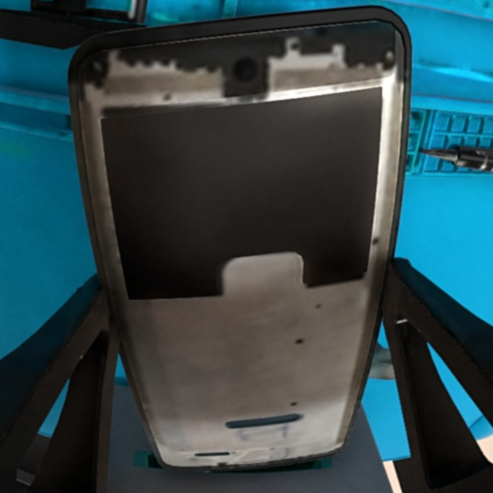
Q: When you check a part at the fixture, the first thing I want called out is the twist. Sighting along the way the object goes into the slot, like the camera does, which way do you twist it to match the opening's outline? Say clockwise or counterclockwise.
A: clockwise
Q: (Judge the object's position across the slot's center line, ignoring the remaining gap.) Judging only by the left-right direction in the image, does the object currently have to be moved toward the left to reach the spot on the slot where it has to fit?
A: Yes
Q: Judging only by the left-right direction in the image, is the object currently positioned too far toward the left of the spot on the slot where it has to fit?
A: No
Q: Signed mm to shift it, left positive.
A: 6.7 mm
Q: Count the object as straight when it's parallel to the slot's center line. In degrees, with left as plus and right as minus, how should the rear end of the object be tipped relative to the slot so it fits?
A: -9°
